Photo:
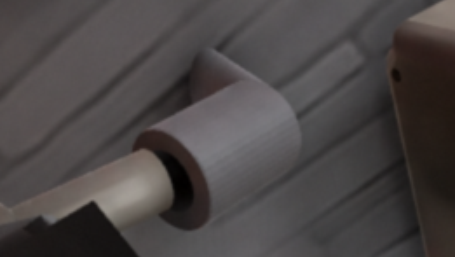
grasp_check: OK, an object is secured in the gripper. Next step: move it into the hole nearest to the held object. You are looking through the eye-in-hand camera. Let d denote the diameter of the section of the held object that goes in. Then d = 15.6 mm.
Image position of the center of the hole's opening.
(168, 181)

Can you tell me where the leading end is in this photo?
(156, 178)

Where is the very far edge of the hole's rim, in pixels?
(152, 190)

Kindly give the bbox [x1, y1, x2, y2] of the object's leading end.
[138, 148, 174, 208]

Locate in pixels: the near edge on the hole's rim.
(186, 171)

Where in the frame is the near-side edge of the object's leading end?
(167, 171)

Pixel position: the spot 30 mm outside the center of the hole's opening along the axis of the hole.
(69, 240)

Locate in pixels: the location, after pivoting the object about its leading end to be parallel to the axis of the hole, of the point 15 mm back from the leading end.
(108, 206)

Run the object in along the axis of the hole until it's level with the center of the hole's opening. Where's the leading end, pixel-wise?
(161, 175)

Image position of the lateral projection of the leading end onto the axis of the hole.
(163, 184)

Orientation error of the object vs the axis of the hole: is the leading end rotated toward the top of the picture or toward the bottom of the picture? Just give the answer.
down

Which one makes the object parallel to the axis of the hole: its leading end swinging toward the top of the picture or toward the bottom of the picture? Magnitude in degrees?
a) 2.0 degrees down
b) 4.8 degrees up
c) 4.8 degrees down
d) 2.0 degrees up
b

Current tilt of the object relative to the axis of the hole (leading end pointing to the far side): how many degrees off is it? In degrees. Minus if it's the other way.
-10.2

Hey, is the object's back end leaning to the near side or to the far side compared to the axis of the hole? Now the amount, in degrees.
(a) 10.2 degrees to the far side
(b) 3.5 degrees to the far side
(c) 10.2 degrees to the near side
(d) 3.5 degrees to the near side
a

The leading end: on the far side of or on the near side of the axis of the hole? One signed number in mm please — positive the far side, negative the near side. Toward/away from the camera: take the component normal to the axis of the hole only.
1.4

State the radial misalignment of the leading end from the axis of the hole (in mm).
2.5 mm
